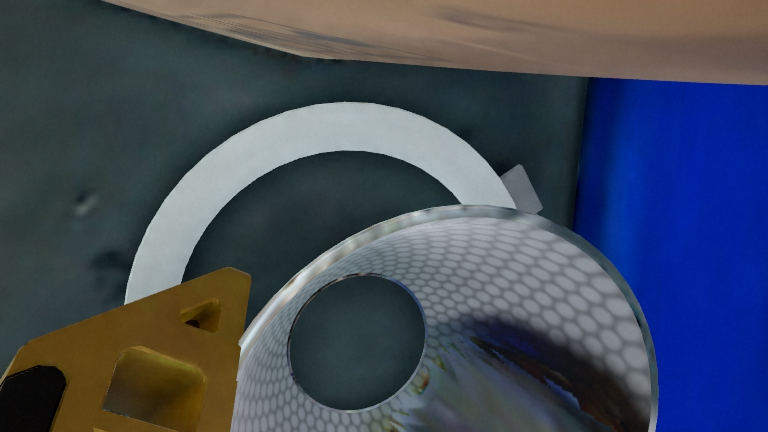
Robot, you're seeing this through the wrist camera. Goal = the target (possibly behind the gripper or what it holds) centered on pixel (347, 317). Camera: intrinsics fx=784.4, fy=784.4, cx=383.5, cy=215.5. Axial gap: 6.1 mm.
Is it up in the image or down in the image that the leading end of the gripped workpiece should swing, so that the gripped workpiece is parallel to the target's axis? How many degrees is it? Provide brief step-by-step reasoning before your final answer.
Leading end at (359, 344)
30 mm back along its center line: (414, 407)
If it were straight, that would be at (415, 404)
The difference has a component of 2.7 px down in the image
At about 5.5 px/mm, that's 2.7 / 5.5 = 0.5 mm
Its tail end leans asin(0.5 / 30) = 1° that way, so its leading end points up in the image
Final answer: Down, 1 degree
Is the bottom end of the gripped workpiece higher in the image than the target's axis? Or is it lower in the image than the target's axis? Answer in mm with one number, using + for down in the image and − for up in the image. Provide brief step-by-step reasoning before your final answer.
Leading end at (359, 344), target at (347, 317)
Gap along the axis ≈ 6.1 mm
Pushed straight in, it lands at (350, 334)
Its miss has a component of 16.4 px down in the image
Scale that way ≈ 4.51 px/mm
Offset = 16.4 / 4.51 = 3.6 mm
Final answer: 3.6
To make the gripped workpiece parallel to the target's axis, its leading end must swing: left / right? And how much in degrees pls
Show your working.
Leading end at (359, 344)
30 mm back along its center line: (414, 407)
If it were straight, that would be at (415, 404)
The difference has a component of 0.8 px left
At about 5.56 px/mm, that's 0.8 / 5.56 = 0.1 mm
Its tail end leans asin(0.1 / 30) = 0° that way
Final answer: 0 degrees
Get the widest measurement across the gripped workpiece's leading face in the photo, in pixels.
164 px
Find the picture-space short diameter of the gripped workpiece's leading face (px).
143 px
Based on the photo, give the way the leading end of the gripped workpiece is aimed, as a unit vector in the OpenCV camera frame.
[-0.34, -0.21, 0.92]
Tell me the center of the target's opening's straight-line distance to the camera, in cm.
16.6 cm
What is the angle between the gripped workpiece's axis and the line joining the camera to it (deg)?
28 degrees
